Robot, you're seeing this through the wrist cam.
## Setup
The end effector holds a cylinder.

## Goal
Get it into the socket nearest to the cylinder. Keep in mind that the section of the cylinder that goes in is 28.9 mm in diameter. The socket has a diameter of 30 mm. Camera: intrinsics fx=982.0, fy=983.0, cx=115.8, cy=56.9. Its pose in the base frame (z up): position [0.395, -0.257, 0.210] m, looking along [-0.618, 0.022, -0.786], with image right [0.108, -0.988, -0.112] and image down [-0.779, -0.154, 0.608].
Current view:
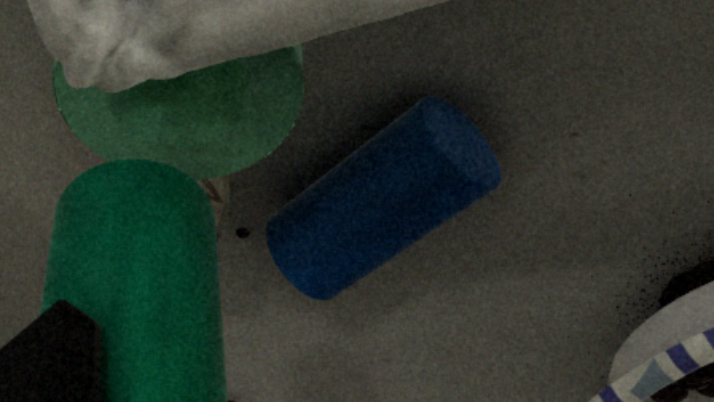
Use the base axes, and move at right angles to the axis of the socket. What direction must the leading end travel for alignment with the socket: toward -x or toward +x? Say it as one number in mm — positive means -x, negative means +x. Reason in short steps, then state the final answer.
Move to the right ≈ 5.0 mm, along [0.05, -1.00, 0.00]
Move away from the viewer ≈ -2.5 mm, along [-1.00, -0.05, 0.00]
x: 5.0 × 0.05 + -2.5 × -1.0 = 2.8 mm
=> -2.8

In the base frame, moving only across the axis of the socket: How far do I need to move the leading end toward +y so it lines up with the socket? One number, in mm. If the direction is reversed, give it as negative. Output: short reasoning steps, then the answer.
Move to the right ≈ 5.0 mm, along [0.05, -1.00, 0.00]
Move away from the viewer ≈ -2.5 mm, along [-1.00, -0.05, 0.00]
y: 5.0 × -1.0 + -2.5 × -0.05 = -4.9 mm
=> -4.9

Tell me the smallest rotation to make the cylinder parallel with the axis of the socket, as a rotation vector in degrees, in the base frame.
[-3, -7, 0]

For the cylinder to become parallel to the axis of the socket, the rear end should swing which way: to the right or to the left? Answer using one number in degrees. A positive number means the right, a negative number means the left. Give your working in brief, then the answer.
Leading end at [134, 221]
30 mm back along its center line: [130, 351]
If it were straight, that would be at [115, 365]
The difference has a component of 12.9 px to the right
At about 6.51 px/mm, that's 12.9 / 6.51 = 2.0 mm
Its rear end leans asin(2.0 / 30) = 4° that way, so its leading end points to the left
=> -4

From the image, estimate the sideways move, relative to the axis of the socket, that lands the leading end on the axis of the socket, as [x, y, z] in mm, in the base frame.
[2.7, -4.9, 0.0]

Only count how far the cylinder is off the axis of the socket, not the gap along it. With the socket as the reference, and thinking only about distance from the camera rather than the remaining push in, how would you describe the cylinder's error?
Further from the camera than the target

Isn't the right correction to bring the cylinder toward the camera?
Yes

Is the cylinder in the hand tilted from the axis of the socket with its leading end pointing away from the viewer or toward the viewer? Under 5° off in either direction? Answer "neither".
Away

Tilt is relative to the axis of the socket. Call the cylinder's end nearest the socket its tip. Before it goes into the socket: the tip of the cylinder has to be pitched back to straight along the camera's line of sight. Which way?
Toward the lens

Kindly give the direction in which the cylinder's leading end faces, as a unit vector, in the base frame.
[-0.13, 0.06, -0.99]

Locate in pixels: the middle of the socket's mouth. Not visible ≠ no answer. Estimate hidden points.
[176, 92]

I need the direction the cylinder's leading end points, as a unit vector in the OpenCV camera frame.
[0.04, -0.51, 0.86]

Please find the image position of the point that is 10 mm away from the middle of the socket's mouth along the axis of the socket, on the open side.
[172, 124]

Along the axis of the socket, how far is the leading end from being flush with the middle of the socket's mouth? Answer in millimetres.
34.4 mm

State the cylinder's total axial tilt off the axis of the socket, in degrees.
8°
